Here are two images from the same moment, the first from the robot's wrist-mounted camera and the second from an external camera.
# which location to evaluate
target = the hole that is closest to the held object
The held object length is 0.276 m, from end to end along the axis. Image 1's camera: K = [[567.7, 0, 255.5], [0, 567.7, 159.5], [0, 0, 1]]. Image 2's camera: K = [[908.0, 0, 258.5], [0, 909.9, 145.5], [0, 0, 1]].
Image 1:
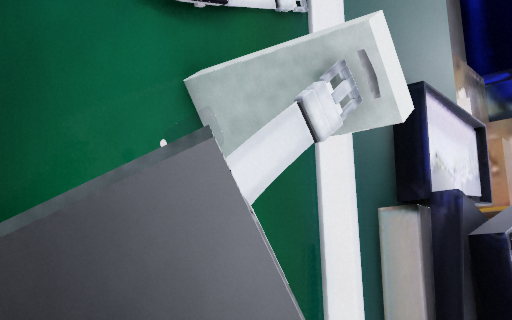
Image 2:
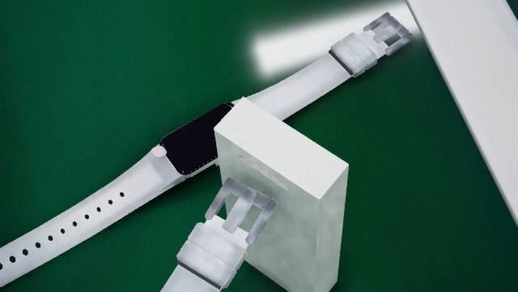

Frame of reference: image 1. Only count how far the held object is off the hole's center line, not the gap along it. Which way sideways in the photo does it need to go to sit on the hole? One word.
right
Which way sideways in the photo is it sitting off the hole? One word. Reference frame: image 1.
left
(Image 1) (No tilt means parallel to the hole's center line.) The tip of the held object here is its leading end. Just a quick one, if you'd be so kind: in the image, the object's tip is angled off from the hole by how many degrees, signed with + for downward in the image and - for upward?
-8.5°
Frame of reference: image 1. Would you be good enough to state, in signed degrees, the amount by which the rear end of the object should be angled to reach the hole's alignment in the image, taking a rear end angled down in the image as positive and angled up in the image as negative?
-8.5°
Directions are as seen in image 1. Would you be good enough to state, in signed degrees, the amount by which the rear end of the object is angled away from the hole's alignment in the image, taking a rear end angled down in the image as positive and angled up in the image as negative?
+8.5°
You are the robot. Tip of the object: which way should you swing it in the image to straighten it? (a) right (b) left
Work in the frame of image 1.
b
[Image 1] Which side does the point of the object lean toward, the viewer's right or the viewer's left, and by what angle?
The viewer's right, 8.9°
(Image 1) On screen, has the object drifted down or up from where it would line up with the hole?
Down
